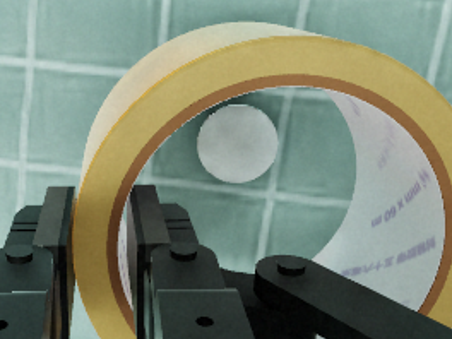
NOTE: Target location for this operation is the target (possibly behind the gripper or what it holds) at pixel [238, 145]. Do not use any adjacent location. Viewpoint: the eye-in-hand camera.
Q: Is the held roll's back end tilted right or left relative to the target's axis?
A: Right

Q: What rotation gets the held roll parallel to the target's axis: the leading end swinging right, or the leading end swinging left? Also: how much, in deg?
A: Right, 6°

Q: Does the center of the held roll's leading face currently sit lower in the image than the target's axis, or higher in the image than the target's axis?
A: Lower

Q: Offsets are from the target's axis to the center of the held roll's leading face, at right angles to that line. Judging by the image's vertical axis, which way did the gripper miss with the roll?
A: Down

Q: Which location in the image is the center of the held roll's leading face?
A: (236, 179)

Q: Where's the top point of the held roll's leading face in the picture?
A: (245, 21)

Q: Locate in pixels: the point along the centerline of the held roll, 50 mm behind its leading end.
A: (276, 242)

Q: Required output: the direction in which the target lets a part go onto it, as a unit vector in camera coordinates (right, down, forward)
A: [0.09, -0.29, 0.95]

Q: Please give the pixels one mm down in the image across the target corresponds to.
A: 2.7

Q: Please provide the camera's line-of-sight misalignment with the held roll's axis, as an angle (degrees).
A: 20°

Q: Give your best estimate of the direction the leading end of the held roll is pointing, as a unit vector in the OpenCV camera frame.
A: [0.00, -0.29, 0.96]

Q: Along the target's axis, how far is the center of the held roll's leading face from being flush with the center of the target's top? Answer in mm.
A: Can't tell exactly when looking along the axis: about 31 to 55 mm. A look from the side would settle it.

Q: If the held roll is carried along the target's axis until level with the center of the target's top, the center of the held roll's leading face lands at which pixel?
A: (227, 152)
